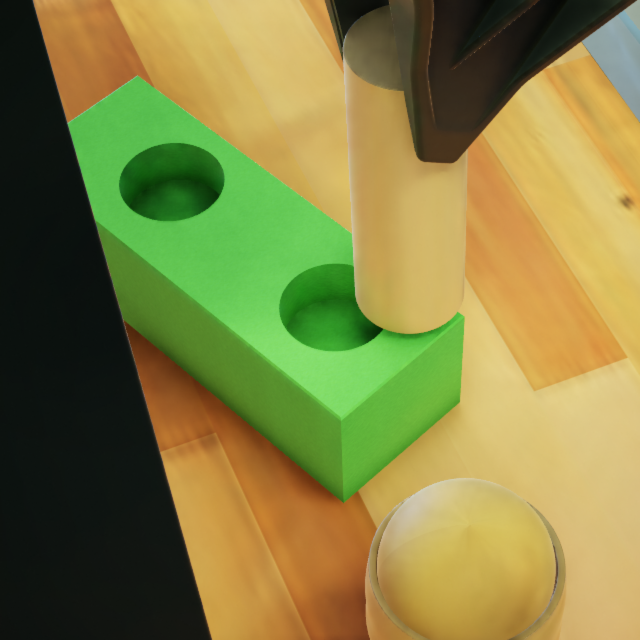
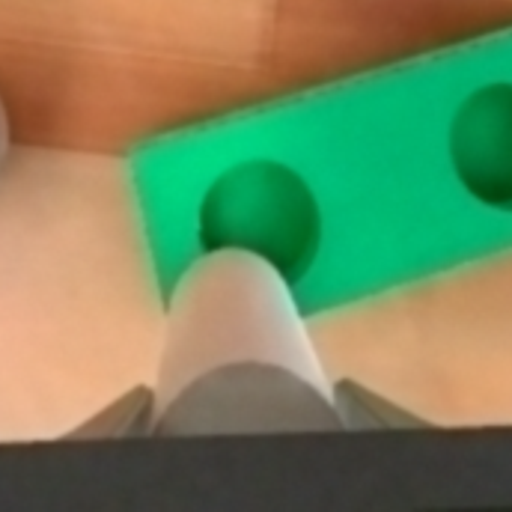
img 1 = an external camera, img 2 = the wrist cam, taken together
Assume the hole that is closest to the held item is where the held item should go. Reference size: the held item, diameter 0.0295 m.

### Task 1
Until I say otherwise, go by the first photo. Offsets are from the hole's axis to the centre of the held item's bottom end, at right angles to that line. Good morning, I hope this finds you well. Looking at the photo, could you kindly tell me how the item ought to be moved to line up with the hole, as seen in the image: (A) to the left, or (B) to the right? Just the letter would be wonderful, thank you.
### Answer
A
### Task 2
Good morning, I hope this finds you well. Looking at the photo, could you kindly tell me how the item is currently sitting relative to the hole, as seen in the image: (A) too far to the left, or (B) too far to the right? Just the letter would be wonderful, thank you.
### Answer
B
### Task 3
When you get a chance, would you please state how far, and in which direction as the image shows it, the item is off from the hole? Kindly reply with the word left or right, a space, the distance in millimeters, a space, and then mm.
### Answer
right 20 mm
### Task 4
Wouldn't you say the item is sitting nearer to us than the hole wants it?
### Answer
No
